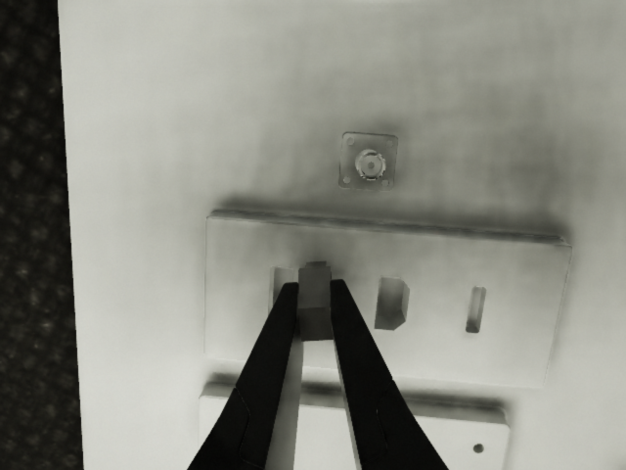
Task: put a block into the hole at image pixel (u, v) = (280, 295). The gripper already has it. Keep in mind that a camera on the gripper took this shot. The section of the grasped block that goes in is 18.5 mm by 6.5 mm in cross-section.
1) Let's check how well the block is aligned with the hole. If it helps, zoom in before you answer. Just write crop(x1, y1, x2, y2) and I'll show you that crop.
crop(220, 200, 400, 380)
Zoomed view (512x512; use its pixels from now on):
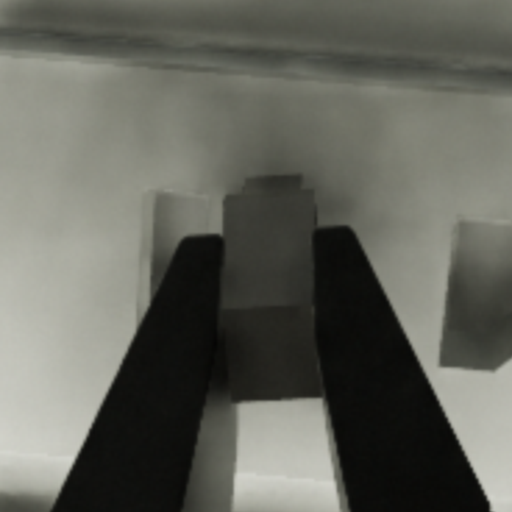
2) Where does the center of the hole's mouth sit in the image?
(171, 271)
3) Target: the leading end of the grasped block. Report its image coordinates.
(280, 252)
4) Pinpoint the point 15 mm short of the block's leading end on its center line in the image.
(276, 306)
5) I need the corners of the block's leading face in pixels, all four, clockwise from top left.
(244, 177), (302, 173), (314, 324), (258, 328)
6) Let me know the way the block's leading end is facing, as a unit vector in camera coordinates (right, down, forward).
[0.04, -0.26, 0.97]
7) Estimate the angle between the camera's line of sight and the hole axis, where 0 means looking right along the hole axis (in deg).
22.1
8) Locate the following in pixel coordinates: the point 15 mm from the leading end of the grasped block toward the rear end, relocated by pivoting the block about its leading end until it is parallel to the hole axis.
(274, 302)
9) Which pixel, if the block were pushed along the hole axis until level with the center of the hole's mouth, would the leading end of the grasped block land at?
(281, 246)
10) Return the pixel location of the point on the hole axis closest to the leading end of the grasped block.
(169, 277)
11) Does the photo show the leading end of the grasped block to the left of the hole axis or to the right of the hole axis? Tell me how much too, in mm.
11.7 mm right
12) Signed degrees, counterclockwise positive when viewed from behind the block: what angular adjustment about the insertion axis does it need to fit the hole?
-8.9
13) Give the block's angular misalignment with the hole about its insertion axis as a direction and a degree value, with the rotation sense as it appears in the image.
anticlockwise 8.9 deg
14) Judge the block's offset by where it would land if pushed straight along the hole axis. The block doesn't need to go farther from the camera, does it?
Yes, it does.
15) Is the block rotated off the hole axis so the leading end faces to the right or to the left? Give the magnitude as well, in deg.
1.1° left
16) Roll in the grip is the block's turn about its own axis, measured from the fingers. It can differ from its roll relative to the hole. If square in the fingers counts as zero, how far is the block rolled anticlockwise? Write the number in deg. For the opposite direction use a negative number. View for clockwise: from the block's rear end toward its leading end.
0.0
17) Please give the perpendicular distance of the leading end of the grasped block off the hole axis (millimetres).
13.2
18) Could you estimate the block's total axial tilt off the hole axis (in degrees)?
1.9
